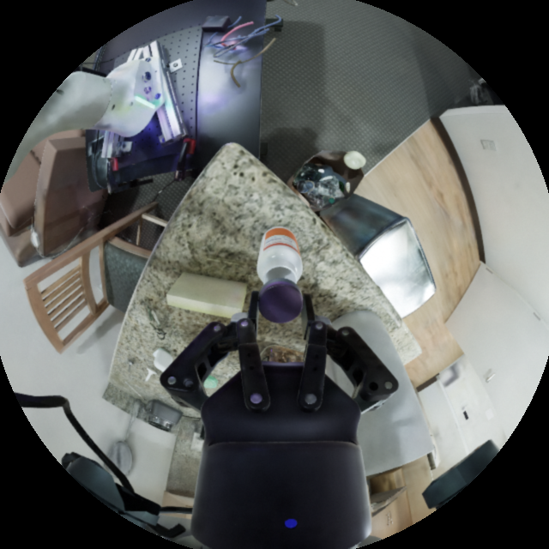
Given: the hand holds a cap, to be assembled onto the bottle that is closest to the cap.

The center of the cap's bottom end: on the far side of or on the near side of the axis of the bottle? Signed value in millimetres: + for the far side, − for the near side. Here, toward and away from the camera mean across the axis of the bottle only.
4.4
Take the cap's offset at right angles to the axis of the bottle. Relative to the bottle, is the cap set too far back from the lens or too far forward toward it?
Too far back from the lens, 4.4 mm.
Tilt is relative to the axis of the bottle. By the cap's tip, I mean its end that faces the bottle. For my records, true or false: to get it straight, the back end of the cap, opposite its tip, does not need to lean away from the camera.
False
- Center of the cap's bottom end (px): [280, 297]
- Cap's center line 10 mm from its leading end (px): [280, 303]
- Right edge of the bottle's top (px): [297, 280]
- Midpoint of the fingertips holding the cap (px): [280, 299]
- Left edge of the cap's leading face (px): [258, 298]
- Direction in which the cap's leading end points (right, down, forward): [-0.01, -0.37, 0.93]
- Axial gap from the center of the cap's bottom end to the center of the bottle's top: 22.0 mm
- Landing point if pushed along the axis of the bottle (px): [279, 284]
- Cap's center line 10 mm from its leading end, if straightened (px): [280, 304]
